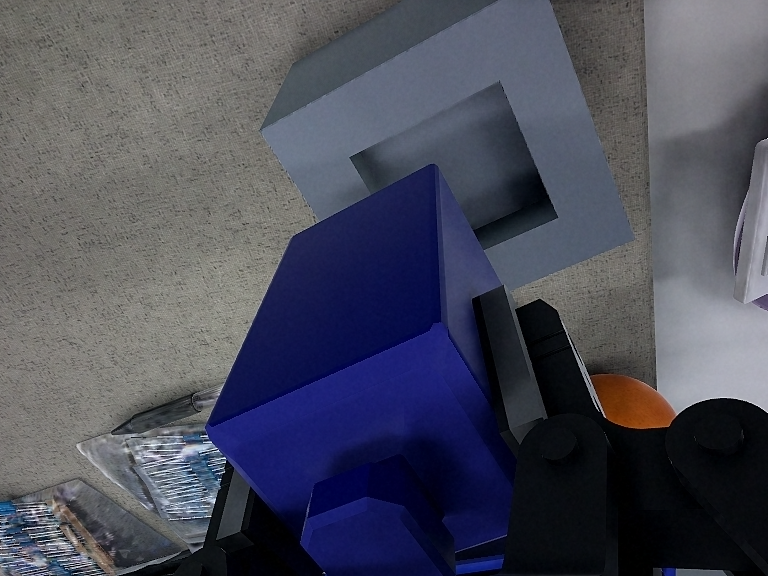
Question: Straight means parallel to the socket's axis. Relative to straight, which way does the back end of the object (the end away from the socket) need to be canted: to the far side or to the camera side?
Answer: Far side

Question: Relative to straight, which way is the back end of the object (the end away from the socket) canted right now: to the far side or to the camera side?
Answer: Camera side

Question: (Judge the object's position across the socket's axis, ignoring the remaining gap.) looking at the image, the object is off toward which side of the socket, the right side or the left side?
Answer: the left side

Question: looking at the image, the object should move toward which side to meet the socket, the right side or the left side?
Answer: the right side

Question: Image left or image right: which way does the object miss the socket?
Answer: Image left

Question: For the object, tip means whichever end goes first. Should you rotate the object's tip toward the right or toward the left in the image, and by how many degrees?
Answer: Toward the left, 2°

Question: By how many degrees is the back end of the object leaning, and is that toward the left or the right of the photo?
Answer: 2°, toward the left.

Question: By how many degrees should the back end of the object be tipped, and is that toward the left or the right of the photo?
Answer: 2°, toward the right.

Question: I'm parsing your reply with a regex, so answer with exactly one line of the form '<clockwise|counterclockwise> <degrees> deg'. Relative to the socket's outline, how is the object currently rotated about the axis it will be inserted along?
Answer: counterclockwise 2 deg

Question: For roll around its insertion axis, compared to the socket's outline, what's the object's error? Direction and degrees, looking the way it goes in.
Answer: Counterclockwise 2°

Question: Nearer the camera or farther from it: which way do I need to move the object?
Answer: Nearer the camera.

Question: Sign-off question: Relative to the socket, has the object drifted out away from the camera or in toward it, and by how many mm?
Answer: Out away from the camera, 5.5 mm

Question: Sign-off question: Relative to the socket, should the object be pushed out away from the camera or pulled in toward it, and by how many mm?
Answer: In toward the camera, 5.5 mm
